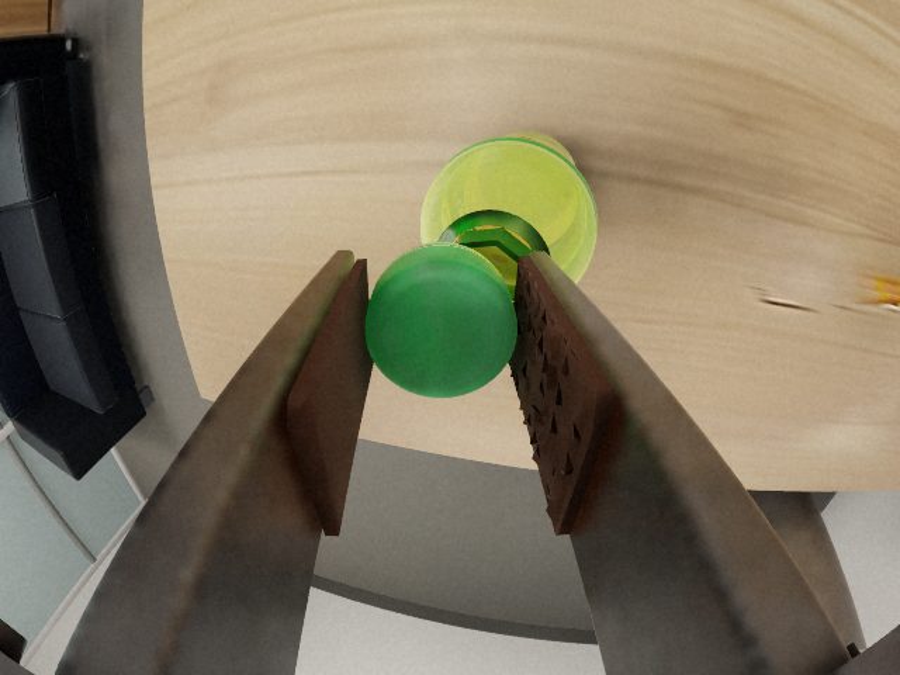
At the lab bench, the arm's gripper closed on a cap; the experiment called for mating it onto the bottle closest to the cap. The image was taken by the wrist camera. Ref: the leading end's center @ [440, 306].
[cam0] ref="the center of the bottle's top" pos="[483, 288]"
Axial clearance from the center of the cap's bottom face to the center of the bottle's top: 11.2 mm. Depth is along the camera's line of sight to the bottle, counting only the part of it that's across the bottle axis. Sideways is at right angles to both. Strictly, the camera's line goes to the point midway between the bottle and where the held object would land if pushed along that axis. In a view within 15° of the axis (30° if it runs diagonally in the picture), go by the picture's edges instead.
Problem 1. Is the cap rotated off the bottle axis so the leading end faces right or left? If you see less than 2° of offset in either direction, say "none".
Left

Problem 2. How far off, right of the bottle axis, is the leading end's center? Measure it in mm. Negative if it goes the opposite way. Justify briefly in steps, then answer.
Leading end at [440, 306], bottle at [483, 288]
Gap along the axis ≈ 11.2 mm
Pushed straight on, it lands at [452, 287]
Its miss has a component of 28.9 px left
Scale that way ≈ 4.18 px/mm
Offset = 28.9 / 4.18 = 6.9 mm
So: -6.9

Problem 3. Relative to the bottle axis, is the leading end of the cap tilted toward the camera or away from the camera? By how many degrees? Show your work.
Leading end at [440, 306]
10 mm back along its center line: [441, 326]
If it were straight, that would be at [428, 327]
The difference has a component of 5.4 px toward the camera
At about 4.32 px/mm, that's 5.4 / 4.32 = 1.2 mm
Its back end leans asin(1.2 / 10) = 7° that way, so its leading end points away from the camera
So: 7° away

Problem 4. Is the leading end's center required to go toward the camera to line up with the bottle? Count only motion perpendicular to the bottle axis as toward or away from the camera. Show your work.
Leading end at [440, 306], bottle at [483, 288]
Gap along the axis ≈ 11.2 mm
Pushed straight on, it lands at [452, 287]
Its miss has a component of 13.3 px away from the camera
Scale that way ≈ 3.79 px/mm
Offset = 13.3 / 3.79 = 3.5 mm
So: Yes

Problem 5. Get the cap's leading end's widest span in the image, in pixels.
133

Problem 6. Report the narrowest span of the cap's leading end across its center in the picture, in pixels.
122

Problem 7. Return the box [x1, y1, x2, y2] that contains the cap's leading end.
[374, 241, 507, 363]

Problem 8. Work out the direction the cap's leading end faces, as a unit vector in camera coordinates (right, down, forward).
[-0.02, -0.46, 0.89]
